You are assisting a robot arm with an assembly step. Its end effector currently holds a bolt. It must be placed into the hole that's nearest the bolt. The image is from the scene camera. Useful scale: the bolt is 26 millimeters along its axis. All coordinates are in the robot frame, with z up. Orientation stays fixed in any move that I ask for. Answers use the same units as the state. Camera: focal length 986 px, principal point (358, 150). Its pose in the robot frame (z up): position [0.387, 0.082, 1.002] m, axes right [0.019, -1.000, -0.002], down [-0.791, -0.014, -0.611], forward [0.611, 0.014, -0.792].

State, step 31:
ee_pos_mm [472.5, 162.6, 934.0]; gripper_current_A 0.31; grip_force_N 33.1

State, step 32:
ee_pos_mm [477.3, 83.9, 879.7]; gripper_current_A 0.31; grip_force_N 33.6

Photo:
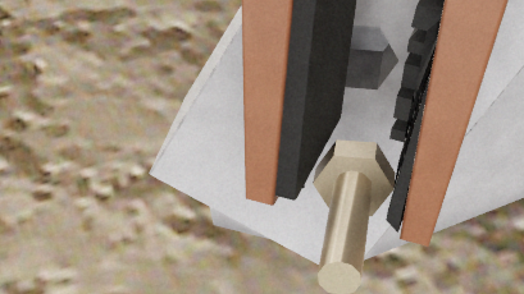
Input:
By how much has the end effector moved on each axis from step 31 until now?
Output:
[4.8, -78.7, -54.3]

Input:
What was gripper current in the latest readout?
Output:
0.31 A

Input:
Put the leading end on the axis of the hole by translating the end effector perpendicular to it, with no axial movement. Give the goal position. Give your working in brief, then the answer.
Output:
Now at [477.3, 83.9, 879.7]
Move by [1.2, 2.5, 3.0]
x: 477.3 + 1.2 = 478.5
y: 83.9 + 2.5 = 86.4
z: 879.7 + 3.0 = 882.7
Answer: [478.5, 86.4, 882.7]
